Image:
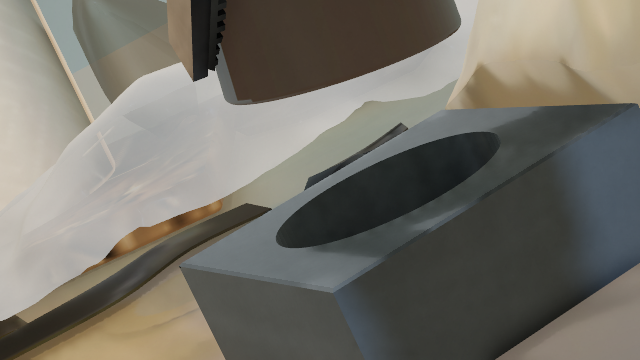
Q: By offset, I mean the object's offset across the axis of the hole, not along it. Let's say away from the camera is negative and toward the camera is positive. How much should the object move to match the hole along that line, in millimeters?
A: -8.2 mm
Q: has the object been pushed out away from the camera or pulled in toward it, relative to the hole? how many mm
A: pulled in toward the camera, 8.2 mm
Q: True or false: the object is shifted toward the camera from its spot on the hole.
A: True
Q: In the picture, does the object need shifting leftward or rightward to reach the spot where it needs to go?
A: It needs shifting leftward.
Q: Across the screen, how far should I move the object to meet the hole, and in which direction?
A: 3.0 mm to the left
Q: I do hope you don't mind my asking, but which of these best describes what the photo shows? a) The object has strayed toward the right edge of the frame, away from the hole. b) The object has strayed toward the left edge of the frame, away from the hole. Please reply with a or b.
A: a
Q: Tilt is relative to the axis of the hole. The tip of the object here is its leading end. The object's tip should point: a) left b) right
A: b
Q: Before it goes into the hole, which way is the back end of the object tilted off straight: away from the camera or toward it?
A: The back end is tilted 1.7° away from the camera.
